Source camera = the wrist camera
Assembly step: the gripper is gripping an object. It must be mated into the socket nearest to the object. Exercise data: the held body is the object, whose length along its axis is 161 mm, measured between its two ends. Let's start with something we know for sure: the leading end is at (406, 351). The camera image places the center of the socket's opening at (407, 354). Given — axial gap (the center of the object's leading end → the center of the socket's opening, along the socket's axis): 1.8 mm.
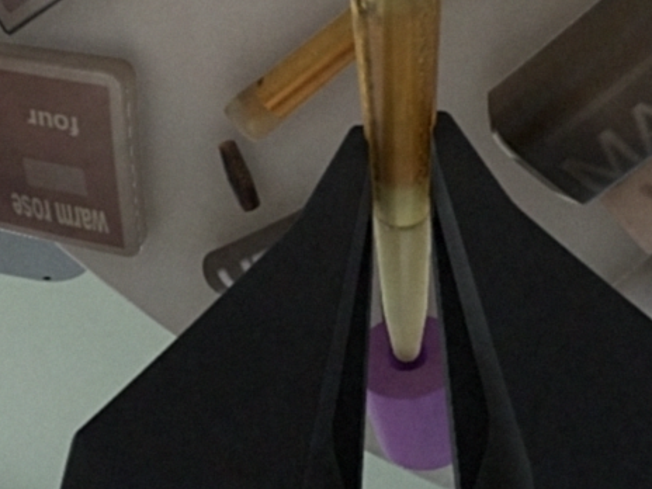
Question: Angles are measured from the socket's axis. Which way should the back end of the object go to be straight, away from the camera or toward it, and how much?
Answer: Away from the camera, 18.6 degrees.

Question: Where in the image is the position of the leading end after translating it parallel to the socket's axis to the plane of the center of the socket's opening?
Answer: (407, 354)

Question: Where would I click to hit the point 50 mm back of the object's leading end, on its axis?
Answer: (400, 274)

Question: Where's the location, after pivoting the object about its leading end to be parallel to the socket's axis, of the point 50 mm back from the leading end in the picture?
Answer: (376, 224)

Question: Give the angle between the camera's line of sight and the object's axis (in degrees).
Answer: 20.3°

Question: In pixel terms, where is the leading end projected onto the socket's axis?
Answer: (406, 350)

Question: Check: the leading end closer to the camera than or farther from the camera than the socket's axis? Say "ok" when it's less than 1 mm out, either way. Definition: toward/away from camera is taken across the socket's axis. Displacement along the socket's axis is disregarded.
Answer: ok

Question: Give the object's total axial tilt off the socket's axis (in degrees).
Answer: 18.8°

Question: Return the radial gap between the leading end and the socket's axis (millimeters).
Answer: 0 mm
